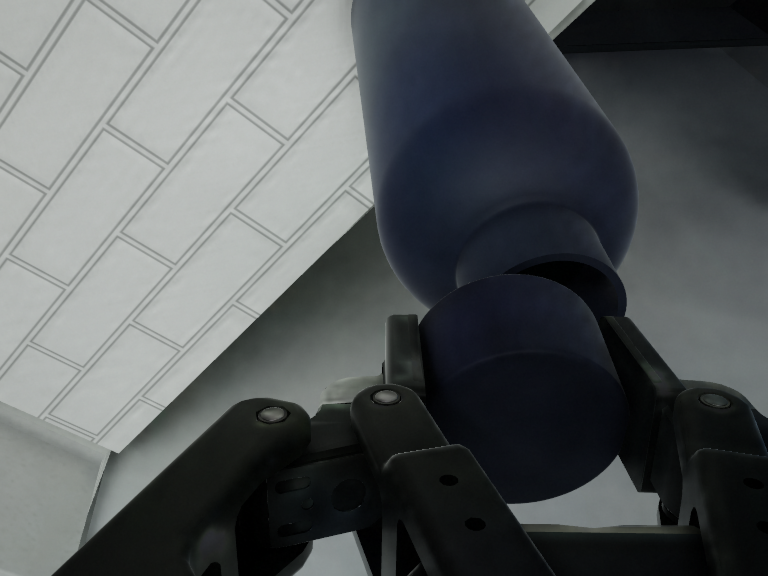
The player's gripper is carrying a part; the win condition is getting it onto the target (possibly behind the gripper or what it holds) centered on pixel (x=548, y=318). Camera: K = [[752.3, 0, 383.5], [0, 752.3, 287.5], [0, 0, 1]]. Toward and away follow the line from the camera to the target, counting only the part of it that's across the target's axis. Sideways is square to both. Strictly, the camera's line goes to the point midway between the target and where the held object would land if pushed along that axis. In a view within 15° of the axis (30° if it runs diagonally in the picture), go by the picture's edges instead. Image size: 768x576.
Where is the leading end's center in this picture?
[504, 351]
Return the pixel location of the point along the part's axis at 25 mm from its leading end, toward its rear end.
[520, 430]
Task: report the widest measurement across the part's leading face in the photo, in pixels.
190 px
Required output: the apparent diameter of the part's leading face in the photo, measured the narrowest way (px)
146 px
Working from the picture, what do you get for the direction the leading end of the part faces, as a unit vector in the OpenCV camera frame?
[0.00, -0.56, 0.83]
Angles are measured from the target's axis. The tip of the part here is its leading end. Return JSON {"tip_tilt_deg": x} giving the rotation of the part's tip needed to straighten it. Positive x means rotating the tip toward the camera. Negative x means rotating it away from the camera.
{"tip_tilt_deg": 5}
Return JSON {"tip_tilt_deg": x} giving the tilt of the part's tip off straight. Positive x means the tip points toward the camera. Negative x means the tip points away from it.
{"tip_tilt_deg": -5}
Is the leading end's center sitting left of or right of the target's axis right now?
left
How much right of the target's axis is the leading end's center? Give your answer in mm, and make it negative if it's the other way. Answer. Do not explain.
-12
